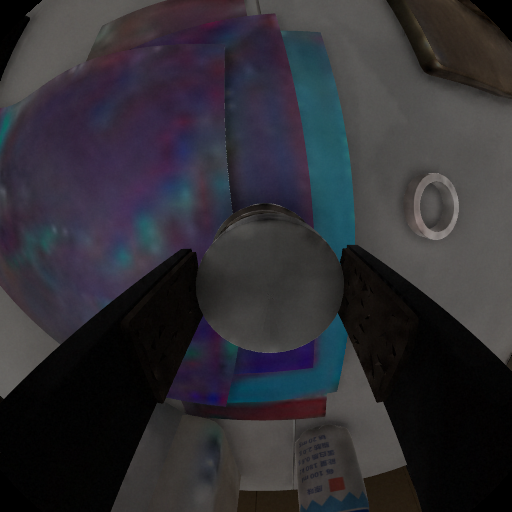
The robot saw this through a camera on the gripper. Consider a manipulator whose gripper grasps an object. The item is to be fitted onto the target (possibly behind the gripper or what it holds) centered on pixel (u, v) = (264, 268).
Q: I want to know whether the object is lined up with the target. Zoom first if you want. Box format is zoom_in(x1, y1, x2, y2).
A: zoom_in(160, 200, 370, 410)
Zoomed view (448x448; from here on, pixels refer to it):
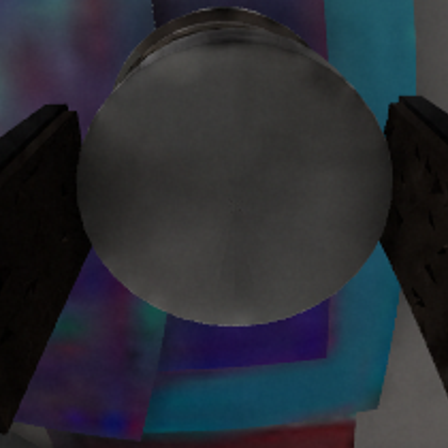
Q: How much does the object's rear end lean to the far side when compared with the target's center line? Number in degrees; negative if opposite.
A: 4
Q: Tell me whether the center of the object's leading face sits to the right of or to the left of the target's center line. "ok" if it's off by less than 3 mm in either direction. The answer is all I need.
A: ok
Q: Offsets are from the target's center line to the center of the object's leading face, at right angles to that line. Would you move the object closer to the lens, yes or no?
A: Yes
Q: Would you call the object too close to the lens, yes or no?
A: No
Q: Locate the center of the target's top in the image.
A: [222, 146]
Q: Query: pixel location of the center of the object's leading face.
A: [234, 166]
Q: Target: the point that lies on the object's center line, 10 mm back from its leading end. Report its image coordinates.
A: [234, 191]
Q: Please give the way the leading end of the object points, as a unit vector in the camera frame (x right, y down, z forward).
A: [0.05, -0.31, 0.95]
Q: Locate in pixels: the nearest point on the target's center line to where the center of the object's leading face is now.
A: [222, 154]
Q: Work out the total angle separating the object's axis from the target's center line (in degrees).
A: 4
